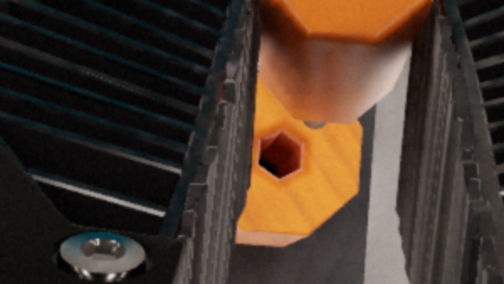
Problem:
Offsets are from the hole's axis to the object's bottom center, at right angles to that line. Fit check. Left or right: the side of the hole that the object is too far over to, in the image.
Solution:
Right

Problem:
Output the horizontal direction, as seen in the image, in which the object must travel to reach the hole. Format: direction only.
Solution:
left

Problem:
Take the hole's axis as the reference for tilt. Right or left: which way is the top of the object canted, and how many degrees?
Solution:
Left, 4 degrees

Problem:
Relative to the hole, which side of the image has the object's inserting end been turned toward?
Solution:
Right

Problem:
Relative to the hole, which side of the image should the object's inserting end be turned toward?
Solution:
Left

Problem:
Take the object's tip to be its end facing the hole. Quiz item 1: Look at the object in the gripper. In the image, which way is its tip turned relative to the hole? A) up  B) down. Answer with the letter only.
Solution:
B

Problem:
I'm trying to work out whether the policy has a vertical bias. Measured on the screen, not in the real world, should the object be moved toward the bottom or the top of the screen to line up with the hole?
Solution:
Bottom

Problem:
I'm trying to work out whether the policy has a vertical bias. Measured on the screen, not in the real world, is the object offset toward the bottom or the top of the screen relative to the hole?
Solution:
Top
